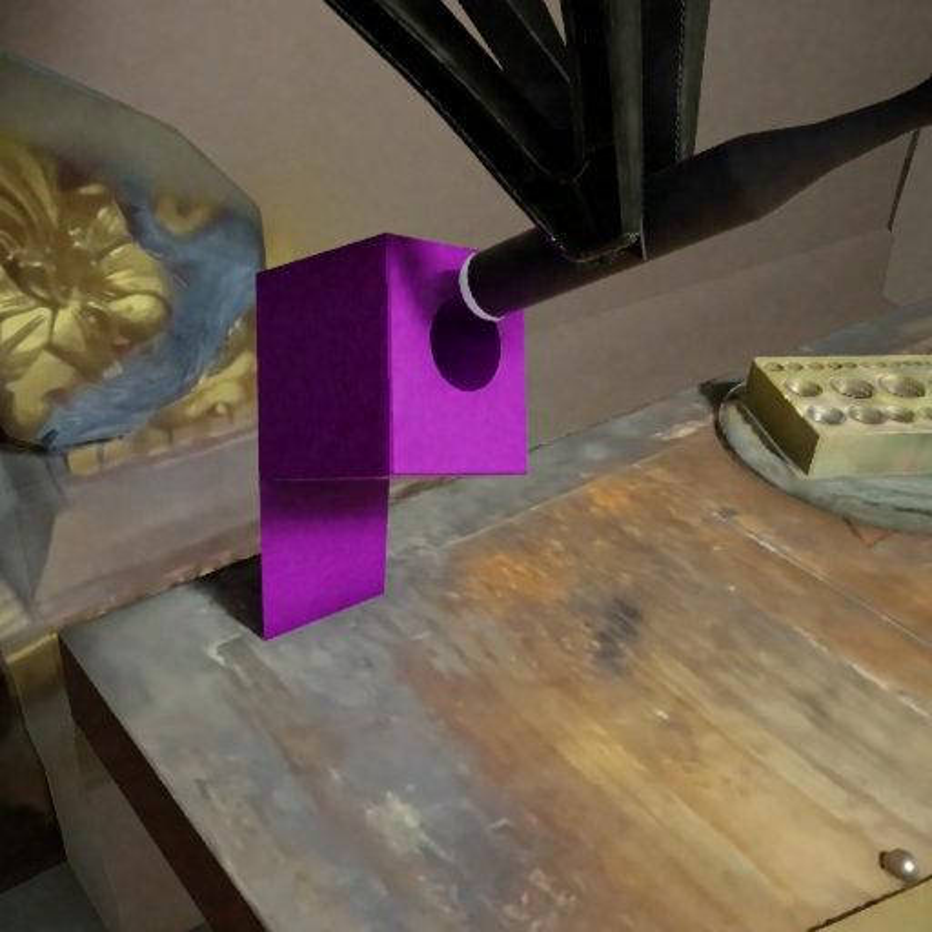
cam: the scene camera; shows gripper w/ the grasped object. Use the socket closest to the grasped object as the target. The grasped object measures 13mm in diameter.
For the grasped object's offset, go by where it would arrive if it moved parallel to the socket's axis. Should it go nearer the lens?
No
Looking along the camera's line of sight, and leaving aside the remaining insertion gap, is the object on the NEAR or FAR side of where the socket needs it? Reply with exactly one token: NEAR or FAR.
NEAR
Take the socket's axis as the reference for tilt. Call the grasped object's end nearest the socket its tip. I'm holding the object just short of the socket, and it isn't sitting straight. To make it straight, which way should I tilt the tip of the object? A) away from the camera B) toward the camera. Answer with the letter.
A
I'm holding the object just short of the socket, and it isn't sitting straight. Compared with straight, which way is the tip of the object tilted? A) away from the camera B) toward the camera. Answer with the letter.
B
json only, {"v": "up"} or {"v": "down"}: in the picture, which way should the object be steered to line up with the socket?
{"v": "down"}
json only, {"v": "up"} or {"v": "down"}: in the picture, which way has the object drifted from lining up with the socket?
{"v": "up"}
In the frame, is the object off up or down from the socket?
up
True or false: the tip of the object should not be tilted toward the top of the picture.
False
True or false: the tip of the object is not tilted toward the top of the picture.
True
